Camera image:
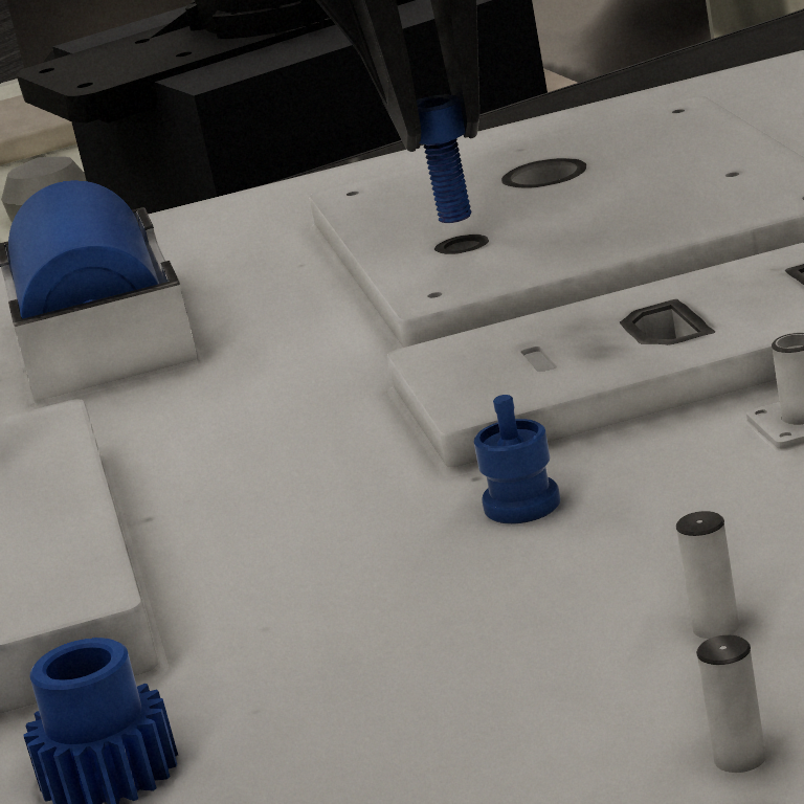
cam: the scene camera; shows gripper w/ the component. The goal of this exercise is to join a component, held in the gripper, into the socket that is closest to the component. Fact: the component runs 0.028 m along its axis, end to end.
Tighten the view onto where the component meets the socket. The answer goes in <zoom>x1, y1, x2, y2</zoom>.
<zoom>330, 100, 530, 300</zoom>
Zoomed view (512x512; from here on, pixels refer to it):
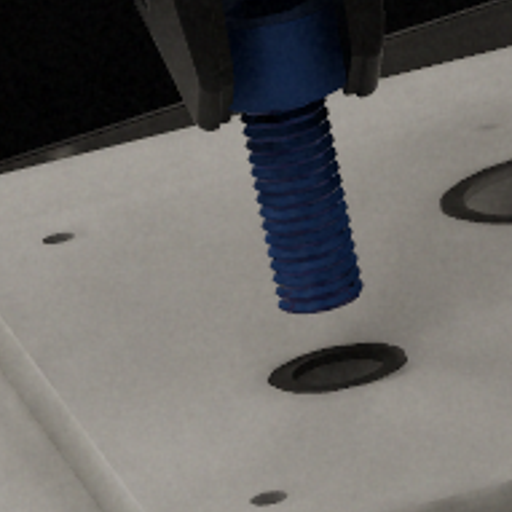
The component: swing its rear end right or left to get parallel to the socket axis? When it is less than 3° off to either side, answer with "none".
none
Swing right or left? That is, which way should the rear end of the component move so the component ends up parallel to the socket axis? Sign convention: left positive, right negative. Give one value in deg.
1
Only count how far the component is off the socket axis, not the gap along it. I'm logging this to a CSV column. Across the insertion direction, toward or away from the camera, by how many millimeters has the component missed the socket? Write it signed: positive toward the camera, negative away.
-1.7
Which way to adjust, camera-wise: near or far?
Near.
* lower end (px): (321, 299)
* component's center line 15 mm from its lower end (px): (295, 146)
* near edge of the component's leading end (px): (323, 314)
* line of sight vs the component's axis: 71°
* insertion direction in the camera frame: [0.19, 0.91, 0.38]
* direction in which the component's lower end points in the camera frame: [0.17, 0.90, 0.40]
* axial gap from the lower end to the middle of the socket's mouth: 6.2 mm
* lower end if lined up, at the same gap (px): (326, 304)
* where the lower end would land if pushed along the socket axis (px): (333, 362)
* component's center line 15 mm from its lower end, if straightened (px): (292, 146)
